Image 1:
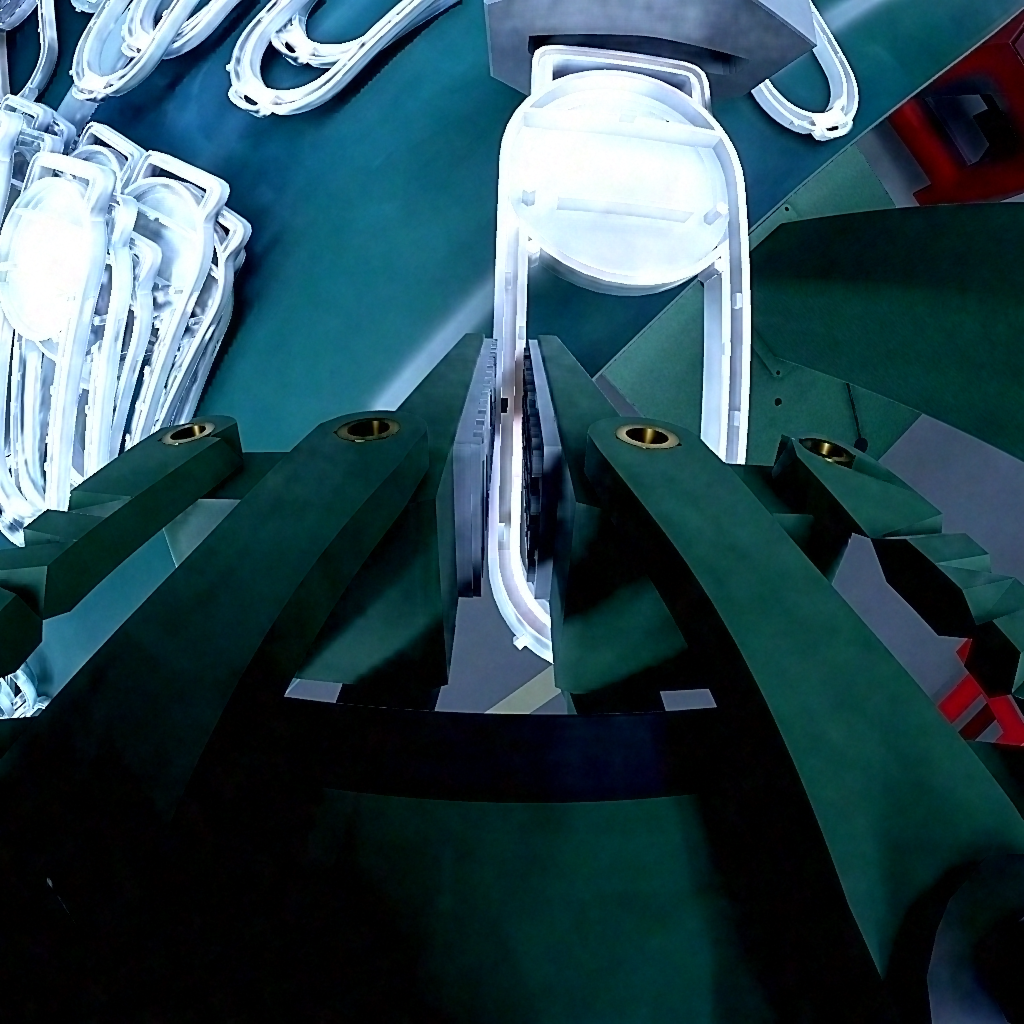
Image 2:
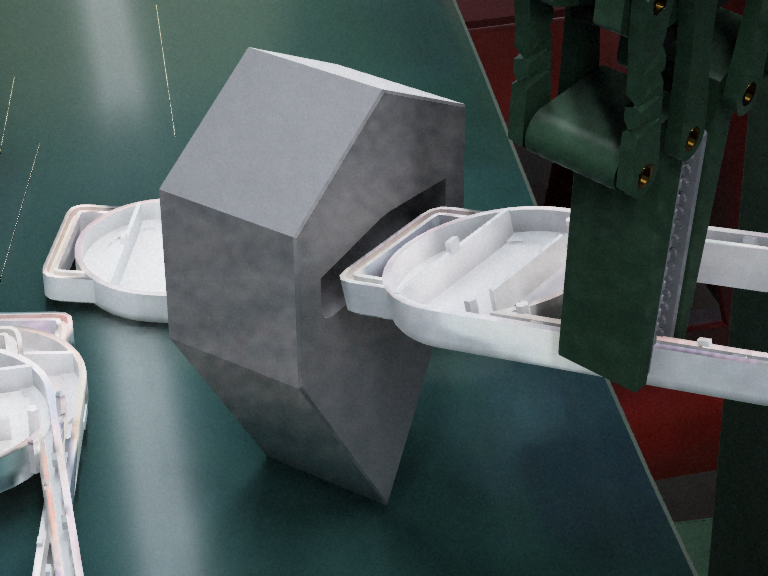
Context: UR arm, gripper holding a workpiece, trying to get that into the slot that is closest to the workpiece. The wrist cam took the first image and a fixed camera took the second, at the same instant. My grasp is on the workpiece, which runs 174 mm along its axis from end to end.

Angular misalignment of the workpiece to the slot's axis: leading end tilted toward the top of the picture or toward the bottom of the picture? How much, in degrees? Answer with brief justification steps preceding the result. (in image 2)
Leading end at [387, 257]
50 mm back along its center line: [530, 279]
If it were straight, that would be at [539, 311]
The difference has a component of 27.4 px toward the top of the picture
At about 3.68 px/mm, that's 27.4 / 3.68 = 7.4 mm
Its rear end leans asin(7.4 / 50) = 9° that way, so its leading end points toward the bottom of the picture
Final answer: 9° down
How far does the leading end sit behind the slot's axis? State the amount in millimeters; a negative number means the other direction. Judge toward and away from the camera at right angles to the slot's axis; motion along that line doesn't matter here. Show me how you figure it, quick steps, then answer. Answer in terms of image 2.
Image 2: leading end at [387, 257], slot at [385, 243]
Image 1: leading end at [618, 61], slot at [641, 50]
Let g be the gap along the axis, d the offset away from image 2's camera, and s the offset downward in image 2
s ≈ 3.5 mm
In image 2 it looks 1.9 mm out along the axis: 0.88 g + 0.47 d = 1.9
In image 1 it looks -6.7 mm across the axis (right is positive): 0.6 d - 0.8 s = -6.7
Solving: g = 5.6 mm, d = -6.5 mm
Final answer: -6.5
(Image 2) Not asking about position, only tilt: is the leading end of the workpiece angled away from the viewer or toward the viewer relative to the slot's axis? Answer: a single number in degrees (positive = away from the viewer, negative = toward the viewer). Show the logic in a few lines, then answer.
If it were straight, the workpiece would be seen about 62° from end-on
It's seen about 51° from end-on
Its rear end leans 62 - 51 = 11° toward the viewer, so its leading end points away from the viewer
Final answer: 11
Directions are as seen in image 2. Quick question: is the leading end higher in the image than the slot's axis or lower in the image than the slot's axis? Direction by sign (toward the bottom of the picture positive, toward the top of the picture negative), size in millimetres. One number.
3.5
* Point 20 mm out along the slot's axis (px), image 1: [645, 107]
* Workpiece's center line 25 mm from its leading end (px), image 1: [622, 128]
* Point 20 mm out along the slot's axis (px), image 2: [444, 264]
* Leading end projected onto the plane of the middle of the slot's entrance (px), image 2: [371, 251]
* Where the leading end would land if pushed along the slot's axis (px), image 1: [617, 46]
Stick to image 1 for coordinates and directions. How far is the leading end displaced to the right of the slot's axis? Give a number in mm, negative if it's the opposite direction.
-6.7
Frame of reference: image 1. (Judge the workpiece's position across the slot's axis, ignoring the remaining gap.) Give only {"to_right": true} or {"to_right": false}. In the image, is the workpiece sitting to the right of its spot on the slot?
{"to_right": false}
